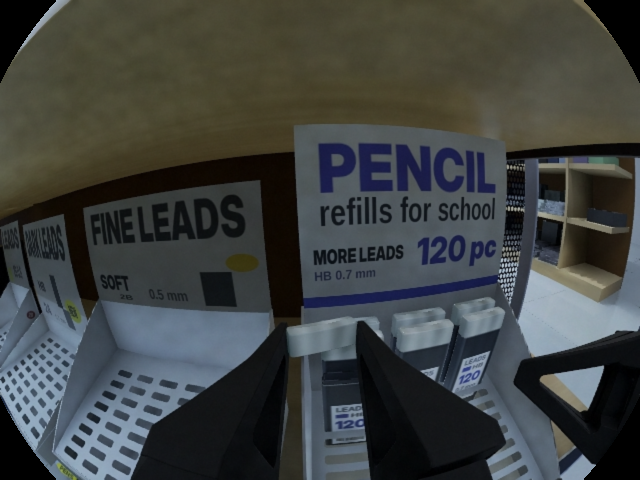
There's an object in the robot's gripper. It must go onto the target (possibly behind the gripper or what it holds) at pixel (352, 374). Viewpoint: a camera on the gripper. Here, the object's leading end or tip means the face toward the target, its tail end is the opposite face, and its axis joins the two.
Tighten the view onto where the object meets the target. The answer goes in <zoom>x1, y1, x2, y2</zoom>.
<zoom>230, 250, 420, 440</zoom>
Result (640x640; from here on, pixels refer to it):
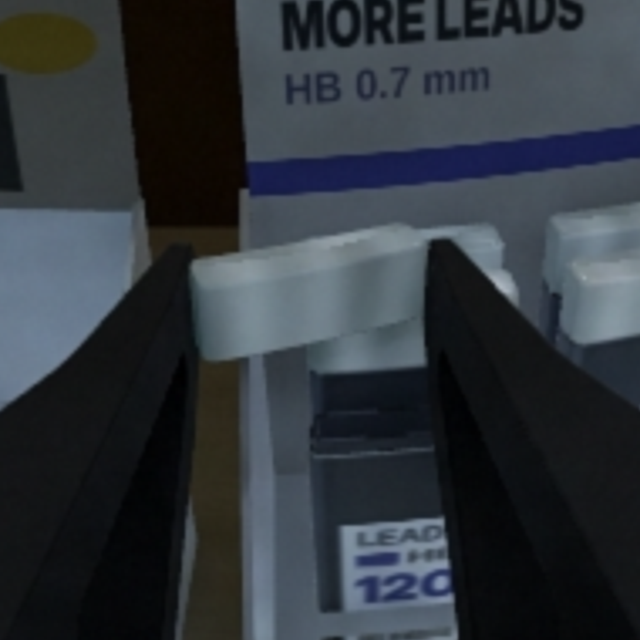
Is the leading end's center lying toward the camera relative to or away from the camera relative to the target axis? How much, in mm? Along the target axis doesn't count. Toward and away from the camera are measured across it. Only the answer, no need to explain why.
toward, 1.0 mm
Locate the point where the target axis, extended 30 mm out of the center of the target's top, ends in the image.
[419, 258]
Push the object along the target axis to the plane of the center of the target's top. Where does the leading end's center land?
[315, 426]
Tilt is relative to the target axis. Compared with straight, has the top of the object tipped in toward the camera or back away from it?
It has tipped 4.4 degrees back away from the camera.
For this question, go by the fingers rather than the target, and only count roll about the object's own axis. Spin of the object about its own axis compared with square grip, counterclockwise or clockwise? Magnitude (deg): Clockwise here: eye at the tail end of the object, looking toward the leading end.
counterclockwise, 19.6°
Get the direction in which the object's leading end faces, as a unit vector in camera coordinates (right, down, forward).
[0.02, 0.99, 0.14]
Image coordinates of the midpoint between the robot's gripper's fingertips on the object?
[311, 275]
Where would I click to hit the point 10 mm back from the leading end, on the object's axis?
[310, 265]
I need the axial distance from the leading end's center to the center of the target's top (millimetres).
19.4 mm
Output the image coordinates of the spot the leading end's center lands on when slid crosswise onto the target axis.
[417, 321]
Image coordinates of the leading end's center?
[311, 327]
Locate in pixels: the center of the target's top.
[413, 420]
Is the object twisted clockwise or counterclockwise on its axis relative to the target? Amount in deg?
counterclockwise, 18.4°
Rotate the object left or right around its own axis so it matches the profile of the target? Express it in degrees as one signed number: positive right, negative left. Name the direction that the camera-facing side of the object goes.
-18.4
